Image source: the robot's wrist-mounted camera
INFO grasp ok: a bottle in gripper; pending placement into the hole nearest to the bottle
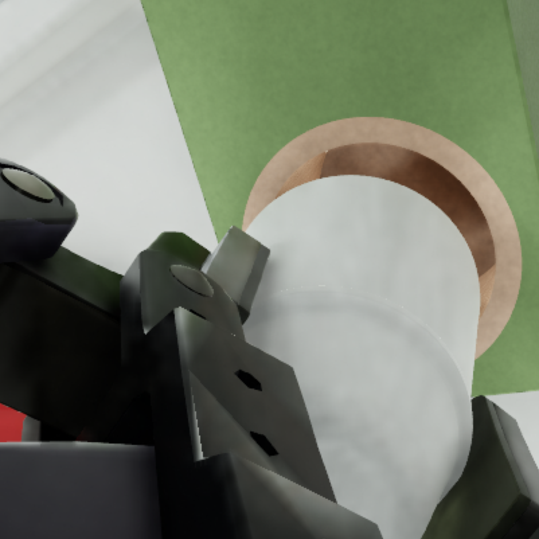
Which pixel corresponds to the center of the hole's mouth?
(376, 258)
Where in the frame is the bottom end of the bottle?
(353, 296)
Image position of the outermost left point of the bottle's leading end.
(229, 290)
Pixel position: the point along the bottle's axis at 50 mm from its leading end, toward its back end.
(325, 429)
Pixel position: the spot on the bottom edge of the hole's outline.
(374, 363)
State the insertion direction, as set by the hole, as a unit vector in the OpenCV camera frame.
[0.29, -0.41, 0.87]
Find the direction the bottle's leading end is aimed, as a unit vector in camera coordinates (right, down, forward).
[0.10, -0.37, 0.92]
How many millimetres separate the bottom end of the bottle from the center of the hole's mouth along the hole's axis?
17.5 mm
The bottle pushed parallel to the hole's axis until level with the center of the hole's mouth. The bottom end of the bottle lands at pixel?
(376, 261)
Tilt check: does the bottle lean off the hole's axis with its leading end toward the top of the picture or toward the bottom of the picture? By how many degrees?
down, 3.1 degrees
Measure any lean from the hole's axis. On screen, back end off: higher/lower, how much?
Higher, 3.1°
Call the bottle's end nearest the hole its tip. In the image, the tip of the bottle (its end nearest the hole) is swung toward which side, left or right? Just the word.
left
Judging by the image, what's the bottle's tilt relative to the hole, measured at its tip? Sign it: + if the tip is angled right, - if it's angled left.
-11.0°
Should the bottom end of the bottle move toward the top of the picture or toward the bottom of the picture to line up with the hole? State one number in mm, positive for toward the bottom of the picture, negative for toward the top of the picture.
-0.5
